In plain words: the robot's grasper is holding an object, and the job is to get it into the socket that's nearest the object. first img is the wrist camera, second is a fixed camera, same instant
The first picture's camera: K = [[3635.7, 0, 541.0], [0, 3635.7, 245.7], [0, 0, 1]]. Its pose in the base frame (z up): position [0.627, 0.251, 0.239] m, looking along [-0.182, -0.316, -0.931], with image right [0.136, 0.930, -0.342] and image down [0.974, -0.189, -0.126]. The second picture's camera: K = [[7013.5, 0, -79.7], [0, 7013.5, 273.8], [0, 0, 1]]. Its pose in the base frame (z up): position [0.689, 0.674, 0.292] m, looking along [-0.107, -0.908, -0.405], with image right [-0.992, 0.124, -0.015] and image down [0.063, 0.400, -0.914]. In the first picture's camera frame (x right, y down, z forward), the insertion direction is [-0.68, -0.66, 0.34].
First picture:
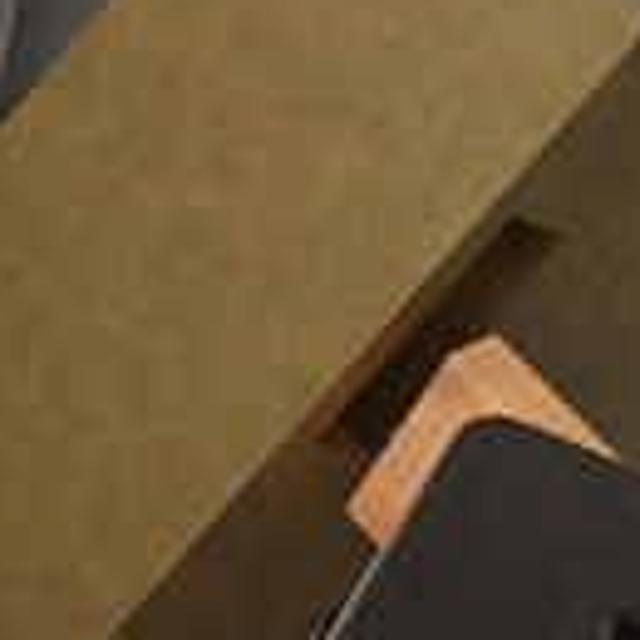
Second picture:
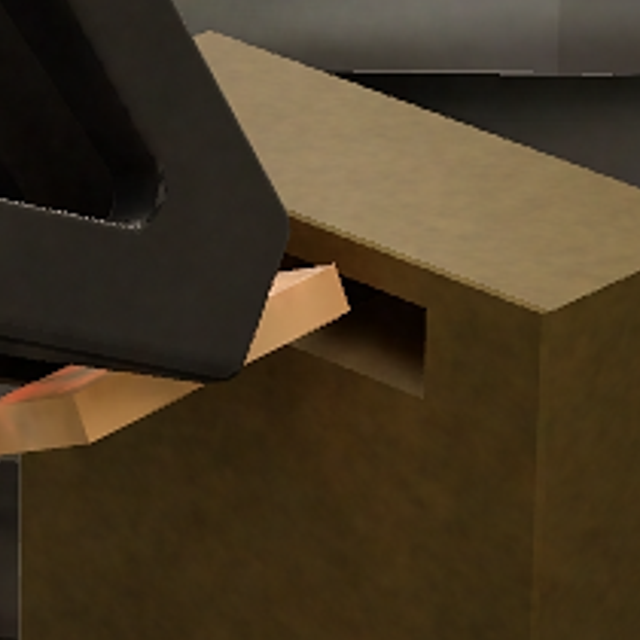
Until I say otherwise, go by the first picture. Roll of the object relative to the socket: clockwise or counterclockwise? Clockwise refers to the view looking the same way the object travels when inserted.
counterclockwise
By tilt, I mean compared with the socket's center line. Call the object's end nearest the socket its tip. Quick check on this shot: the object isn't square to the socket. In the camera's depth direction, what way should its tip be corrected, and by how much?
Away from the camera, 3°
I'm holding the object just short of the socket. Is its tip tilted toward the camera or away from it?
Toward the camera.
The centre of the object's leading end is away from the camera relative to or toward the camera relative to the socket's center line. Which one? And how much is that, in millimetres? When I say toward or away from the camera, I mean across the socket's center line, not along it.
toward, 2 mm
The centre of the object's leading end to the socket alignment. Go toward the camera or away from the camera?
away
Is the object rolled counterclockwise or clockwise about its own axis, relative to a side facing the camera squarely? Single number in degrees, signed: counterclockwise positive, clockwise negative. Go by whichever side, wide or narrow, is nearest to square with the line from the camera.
36
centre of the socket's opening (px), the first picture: (440, 338)
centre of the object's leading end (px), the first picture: (419, 422)
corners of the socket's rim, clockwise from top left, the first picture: (513, 215), (564, 237), (370, 456), (312, 443)
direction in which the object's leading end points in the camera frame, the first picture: [-0.69, -0.67, 0.28]
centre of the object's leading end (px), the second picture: (293, 294)
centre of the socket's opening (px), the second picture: (351, 324)
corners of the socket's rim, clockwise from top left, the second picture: (279, 250), (426, 308), (423, 399), (277, 340)
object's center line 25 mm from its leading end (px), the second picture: (65, 410)
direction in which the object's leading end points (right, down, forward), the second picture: [0.72, -0.34, 0.61]
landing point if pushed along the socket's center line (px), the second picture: (320, 283)
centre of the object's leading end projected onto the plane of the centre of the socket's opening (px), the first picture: (379, 382)
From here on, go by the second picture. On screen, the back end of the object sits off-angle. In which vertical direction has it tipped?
Down
